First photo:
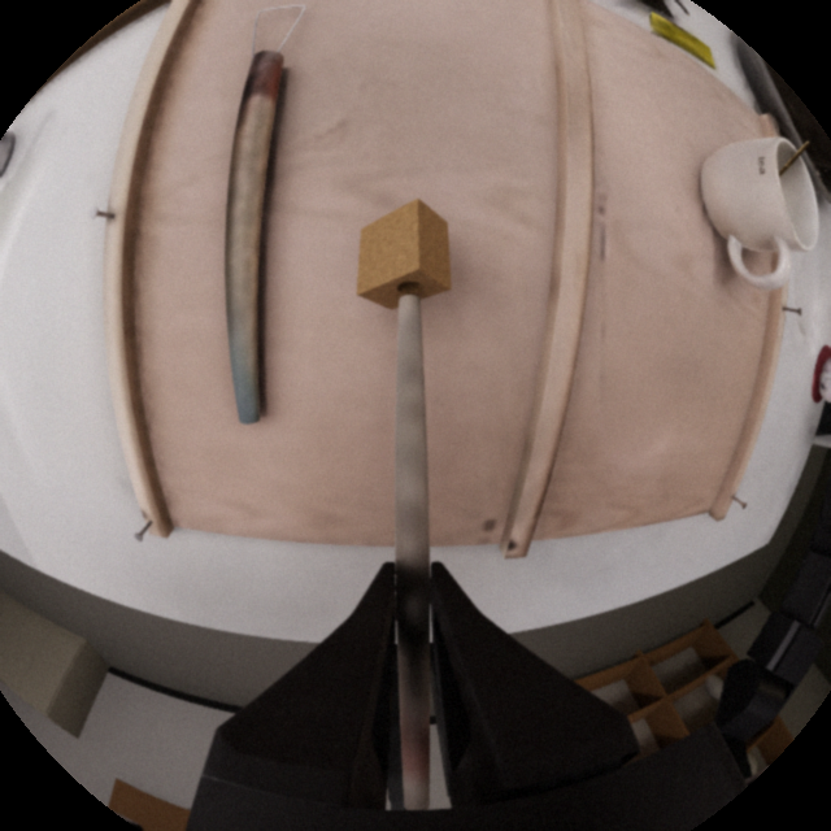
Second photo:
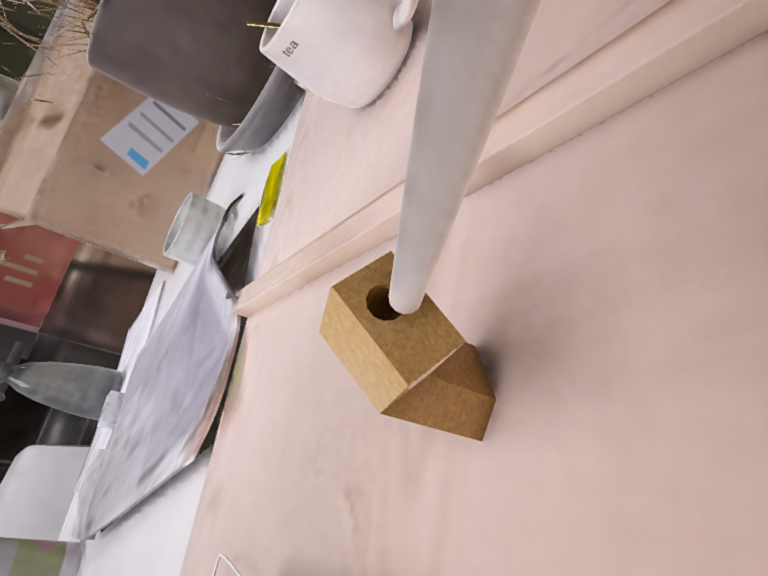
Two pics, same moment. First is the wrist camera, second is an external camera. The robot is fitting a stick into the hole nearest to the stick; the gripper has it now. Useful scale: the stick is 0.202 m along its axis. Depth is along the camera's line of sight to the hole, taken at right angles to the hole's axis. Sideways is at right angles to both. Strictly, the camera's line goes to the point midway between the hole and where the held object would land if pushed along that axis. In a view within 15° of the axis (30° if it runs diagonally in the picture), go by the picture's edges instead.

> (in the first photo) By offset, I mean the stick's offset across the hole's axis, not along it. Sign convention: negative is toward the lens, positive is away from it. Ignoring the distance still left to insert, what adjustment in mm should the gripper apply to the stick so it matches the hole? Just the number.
-4.1
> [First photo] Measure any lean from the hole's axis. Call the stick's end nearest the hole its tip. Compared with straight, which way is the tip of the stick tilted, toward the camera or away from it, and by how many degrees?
Away from the camera, 8°
